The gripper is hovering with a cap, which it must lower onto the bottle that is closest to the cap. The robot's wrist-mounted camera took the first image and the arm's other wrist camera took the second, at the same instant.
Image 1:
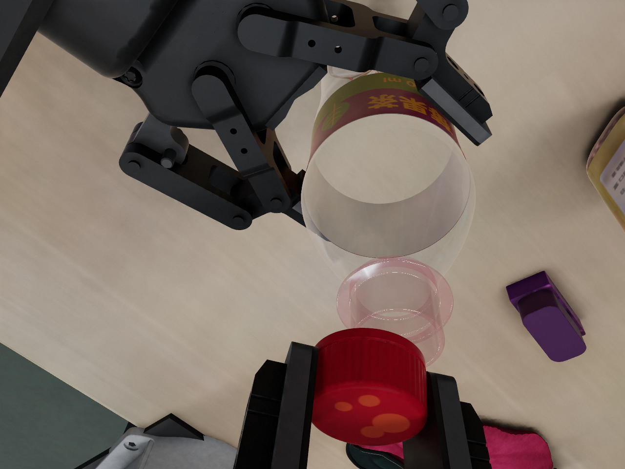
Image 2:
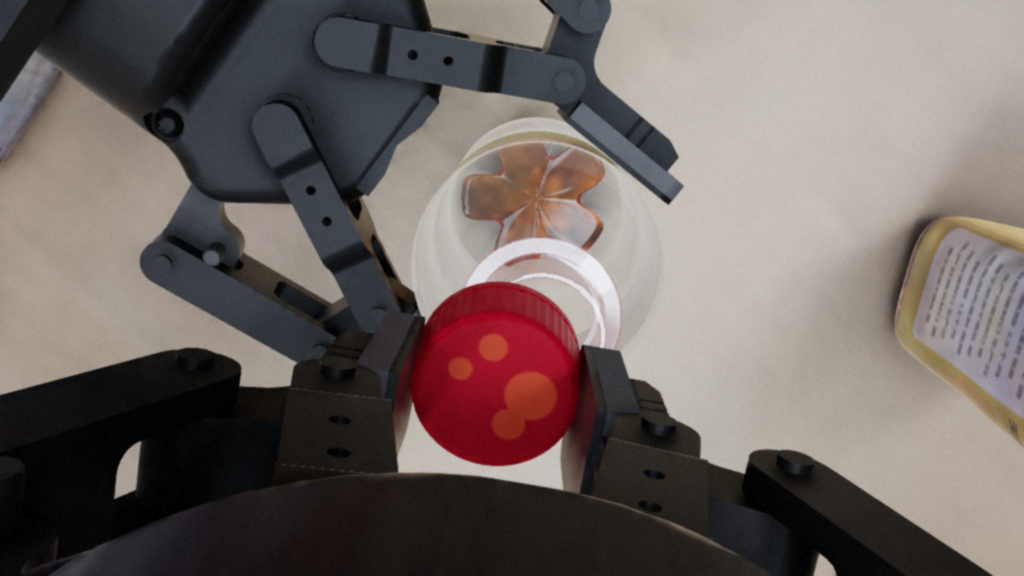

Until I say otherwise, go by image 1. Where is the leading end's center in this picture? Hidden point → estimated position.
(367, 362)
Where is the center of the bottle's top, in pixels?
(396, 343)
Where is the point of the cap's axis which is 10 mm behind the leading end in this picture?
(365, 397)
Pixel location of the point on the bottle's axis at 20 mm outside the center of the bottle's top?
(399, 407)
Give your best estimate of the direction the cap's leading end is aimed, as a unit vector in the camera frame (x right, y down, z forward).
[0.11, -0.67, 0.73]
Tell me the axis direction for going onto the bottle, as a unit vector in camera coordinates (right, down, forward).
[0.09, -0.58, 0.81]
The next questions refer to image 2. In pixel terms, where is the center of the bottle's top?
(540, 336)
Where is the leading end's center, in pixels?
(499, 357)
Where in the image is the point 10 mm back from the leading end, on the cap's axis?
(495, 379)
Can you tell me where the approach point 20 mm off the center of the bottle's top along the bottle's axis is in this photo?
(539, 366)
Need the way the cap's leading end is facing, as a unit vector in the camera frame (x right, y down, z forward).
[0.05, -0.32, 0.95]
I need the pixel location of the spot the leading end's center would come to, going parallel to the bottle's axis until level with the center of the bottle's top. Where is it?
(500, 349)
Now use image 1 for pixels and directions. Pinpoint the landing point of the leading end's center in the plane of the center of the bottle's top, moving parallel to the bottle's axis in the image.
(367, 347)
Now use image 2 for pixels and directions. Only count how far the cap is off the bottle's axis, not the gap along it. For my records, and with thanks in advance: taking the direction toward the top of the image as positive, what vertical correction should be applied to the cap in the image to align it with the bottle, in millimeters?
+2.6 mm
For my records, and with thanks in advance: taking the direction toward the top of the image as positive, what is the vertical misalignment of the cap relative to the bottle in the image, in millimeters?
-2.6 mm
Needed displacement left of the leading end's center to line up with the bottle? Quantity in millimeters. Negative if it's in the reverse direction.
-7.4
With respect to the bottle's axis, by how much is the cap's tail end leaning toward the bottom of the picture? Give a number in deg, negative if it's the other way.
+7
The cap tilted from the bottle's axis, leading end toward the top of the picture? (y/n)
Yes
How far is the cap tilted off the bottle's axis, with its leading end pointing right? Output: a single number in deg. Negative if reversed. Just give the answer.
+1
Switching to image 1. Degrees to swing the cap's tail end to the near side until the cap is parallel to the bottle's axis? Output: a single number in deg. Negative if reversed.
+7
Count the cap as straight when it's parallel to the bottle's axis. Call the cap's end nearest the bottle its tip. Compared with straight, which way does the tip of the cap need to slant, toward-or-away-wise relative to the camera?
Away from the camera
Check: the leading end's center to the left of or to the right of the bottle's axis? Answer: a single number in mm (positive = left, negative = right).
+7.7
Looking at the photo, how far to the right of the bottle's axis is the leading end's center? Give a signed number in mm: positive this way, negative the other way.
-7.7
